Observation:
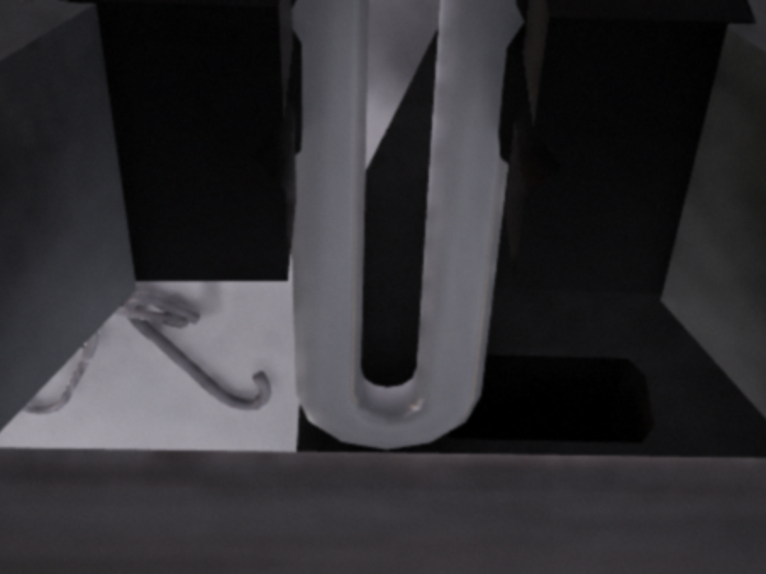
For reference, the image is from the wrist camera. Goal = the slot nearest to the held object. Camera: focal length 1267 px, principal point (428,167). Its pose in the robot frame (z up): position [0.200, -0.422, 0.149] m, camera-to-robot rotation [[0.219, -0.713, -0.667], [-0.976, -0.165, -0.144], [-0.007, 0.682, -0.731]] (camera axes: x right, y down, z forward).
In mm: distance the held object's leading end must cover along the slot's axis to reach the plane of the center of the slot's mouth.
7.0 mm

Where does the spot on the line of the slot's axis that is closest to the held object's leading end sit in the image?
(553,348)

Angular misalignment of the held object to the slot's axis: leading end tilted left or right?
right

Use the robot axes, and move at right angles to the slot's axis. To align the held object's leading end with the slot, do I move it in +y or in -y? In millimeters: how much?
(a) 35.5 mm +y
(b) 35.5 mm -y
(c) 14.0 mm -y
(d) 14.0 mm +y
c

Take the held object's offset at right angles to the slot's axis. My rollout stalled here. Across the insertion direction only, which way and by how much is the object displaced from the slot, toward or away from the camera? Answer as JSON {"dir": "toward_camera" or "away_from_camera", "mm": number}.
{"dir": "toward_camera", "mm": 12.1}

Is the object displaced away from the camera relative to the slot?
No

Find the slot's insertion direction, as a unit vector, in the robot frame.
[-0.99, -0.14, 0.00]

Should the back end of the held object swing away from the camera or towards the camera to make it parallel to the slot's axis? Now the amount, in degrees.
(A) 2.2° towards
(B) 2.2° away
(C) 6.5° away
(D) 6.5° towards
A

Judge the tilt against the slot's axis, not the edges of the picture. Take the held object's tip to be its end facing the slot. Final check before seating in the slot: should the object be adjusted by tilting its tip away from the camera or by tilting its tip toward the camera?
It should be adjusted by tilting its tip 2.2° away from the camera.

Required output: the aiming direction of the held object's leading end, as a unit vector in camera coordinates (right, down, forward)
[-0.05, 0.76, 0.65]

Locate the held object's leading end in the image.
(386,437)

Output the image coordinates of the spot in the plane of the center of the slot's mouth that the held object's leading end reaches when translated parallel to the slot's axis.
(381,486)

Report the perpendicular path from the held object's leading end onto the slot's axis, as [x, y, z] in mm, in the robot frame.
[2.0, -14.0, -10.1]

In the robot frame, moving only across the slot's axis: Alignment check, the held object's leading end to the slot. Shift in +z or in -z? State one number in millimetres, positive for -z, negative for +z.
10.1

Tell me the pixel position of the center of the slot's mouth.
(542,397)
